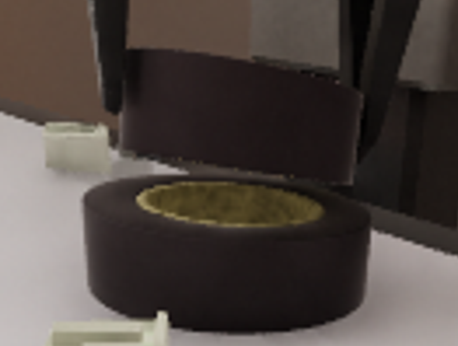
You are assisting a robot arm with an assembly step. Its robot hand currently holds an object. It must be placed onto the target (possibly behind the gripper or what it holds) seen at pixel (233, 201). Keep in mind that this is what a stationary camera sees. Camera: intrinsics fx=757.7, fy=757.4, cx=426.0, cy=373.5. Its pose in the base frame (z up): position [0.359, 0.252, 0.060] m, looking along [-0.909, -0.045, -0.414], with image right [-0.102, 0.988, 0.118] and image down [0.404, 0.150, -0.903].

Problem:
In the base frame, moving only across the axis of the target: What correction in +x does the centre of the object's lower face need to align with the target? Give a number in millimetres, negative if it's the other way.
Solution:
-2.6
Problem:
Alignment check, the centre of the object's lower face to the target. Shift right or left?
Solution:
Left
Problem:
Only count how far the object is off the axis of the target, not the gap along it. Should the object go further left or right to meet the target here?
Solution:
left
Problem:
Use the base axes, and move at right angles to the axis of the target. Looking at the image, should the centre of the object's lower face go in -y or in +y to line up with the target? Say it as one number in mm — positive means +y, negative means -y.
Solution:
-2.1
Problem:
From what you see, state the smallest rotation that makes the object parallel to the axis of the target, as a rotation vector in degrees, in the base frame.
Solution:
[1, 11, 0]
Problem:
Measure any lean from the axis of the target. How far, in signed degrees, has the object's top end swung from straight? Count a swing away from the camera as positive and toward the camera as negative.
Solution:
+10°
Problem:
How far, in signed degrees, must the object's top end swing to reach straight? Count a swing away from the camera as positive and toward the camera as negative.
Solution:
-10°
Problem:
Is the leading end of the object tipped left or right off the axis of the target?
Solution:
Left
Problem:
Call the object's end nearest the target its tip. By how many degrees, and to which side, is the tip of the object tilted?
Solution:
4° to the left
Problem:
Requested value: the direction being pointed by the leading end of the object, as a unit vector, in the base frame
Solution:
[0.19, -0.02, -0.98]
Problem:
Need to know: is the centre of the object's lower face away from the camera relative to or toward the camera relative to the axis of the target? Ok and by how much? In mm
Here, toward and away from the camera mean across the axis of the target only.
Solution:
Can't tell exactly from this view: somewhere between 14.0 mm toward and 1.0 mm away. I'd look again from closer, or from another side.
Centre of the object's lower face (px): (239, 168)
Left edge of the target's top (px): (82, 191)
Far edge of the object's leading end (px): (238, 167)
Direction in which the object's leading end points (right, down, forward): [-0.15, 0.96, 0.23]
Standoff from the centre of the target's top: 7.8 mm
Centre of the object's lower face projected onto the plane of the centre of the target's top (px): (239, 205)
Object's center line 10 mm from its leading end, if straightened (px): (240, 120)
